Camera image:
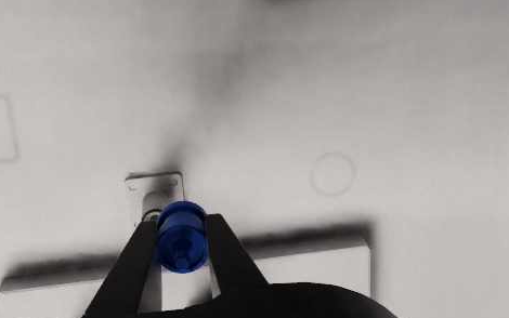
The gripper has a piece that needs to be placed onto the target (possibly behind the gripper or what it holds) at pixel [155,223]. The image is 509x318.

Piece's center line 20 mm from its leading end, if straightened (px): (187, 259)
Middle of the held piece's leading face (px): (183, 224)
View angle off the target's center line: 24.0°
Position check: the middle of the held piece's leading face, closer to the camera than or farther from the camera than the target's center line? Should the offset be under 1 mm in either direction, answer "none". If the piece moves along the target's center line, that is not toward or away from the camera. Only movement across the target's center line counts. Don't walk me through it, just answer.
Closer
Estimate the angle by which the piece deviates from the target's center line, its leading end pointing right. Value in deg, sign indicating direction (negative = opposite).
3.3
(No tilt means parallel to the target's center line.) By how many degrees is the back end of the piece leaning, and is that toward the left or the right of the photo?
3.3°, toward the left.
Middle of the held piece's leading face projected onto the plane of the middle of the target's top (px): (182, 215)
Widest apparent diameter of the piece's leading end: 53 px
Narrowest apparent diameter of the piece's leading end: 49 px
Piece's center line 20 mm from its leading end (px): (182, 259)
